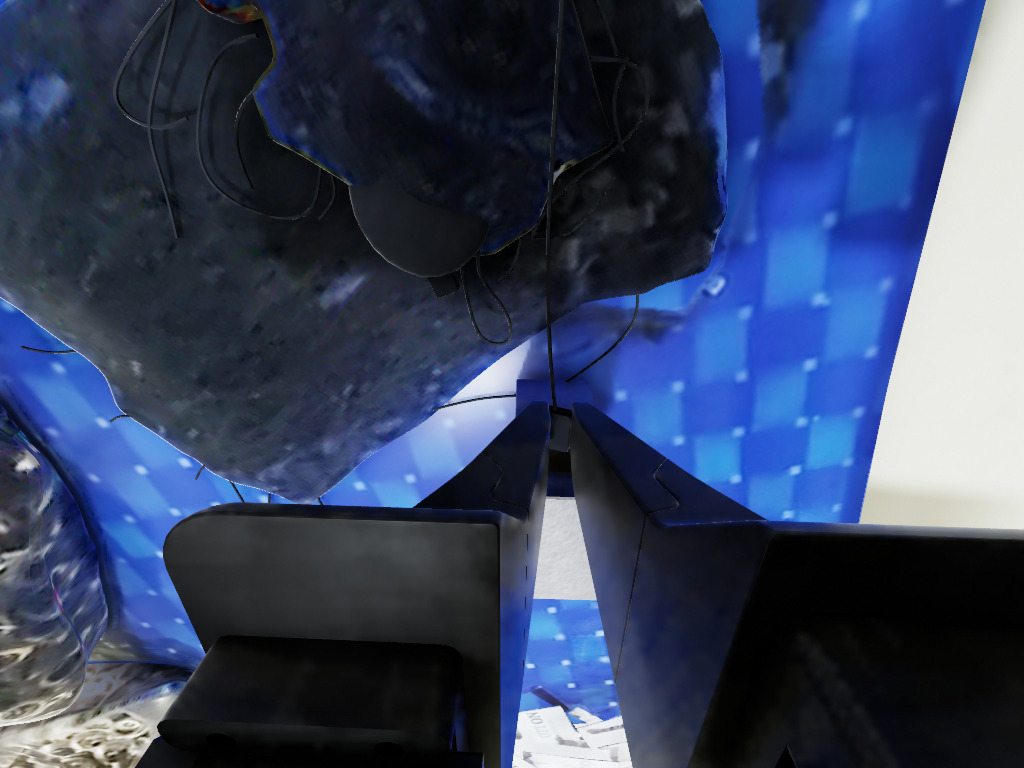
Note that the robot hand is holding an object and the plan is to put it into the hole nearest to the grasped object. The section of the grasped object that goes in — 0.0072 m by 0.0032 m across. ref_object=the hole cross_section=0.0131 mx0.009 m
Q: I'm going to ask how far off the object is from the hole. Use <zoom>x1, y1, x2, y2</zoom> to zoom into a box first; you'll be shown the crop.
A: <zoom>430, 300, 630, 500</zoom>
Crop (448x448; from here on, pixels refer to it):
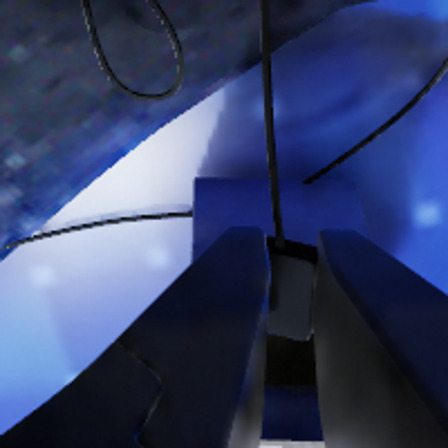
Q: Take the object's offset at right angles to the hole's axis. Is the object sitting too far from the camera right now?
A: No
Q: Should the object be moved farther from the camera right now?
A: Yes
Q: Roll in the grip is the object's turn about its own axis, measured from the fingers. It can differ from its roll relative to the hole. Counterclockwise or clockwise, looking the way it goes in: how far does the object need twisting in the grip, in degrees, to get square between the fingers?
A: counterclockwise, 22.3 degrees
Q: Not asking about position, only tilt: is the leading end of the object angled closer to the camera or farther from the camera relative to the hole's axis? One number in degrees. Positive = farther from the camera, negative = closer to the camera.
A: -0.5
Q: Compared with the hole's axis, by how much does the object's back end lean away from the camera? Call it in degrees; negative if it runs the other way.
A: 0.5
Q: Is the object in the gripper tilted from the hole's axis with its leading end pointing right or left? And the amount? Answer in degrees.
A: 0.4° right
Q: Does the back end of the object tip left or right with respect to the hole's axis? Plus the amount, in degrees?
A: 0.4° left
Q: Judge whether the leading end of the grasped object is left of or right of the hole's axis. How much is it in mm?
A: 3.5 mm left
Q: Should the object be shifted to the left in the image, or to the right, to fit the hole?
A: It should be shifted to the right.
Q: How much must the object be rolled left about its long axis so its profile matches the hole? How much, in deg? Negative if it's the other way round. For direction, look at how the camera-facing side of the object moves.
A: -23.2
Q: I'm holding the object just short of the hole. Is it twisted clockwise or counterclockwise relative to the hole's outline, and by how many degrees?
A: Clockwise, 23.2 degrees.
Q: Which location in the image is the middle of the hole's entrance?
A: [311, 360]
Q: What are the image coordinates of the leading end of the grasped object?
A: [283, 329]
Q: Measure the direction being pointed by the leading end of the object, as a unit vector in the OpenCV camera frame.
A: [-0.01, 0.88, 0.47]
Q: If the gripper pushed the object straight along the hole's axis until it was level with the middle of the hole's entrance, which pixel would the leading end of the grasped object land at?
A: [280, 366]
